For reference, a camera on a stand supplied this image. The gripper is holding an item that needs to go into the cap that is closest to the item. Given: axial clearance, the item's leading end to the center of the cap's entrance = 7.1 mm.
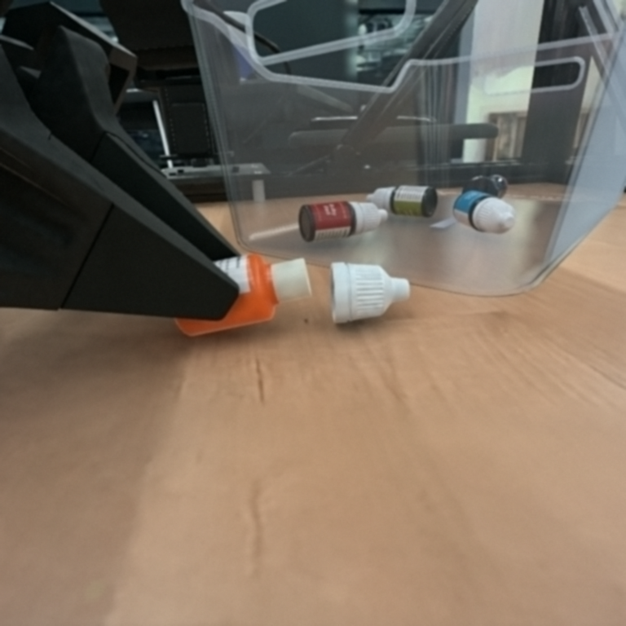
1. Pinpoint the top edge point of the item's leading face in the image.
(303, 258)
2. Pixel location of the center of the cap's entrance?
(332, 292)
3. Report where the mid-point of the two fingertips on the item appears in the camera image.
(234, 295)
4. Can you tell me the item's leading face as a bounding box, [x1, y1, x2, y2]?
[303, 258, 311, 296]
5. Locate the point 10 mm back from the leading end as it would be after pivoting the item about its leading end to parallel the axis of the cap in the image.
(271, 279)
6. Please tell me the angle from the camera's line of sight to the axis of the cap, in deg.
86
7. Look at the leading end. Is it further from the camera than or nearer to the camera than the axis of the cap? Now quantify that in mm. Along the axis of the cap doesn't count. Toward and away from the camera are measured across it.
Hard to tell from this view: probably between 11.0 mm nearer and 7.0 mm further. I'd look again from closer, or from another side.
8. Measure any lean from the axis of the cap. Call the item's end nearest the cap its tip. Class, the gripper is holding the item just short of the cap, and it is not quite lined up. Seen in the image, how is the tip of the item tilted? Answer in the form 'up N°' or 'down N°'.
up 9°
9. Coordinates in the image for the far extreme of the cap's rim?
(331, 292)
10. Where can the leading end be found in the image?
(307, 277)
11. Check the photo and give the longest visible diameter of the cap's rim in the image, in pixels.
50
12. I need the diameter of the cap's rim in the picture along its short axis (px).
3
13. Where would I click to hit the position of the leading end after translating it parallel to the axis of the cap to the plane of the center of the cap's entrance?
(333, 276)
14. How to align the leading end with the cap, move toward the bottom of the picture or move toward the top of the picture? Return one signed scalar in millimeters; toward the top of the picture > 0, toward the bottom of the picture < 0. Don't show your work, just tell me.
-4.7
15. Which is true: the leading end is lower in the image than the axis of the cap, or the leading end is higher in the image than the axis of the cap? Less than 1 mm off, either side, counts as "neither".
higher
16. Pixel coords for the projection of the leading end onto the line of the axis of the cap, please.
(308, 294)
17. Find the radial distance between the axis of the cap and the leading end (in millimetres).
6.4
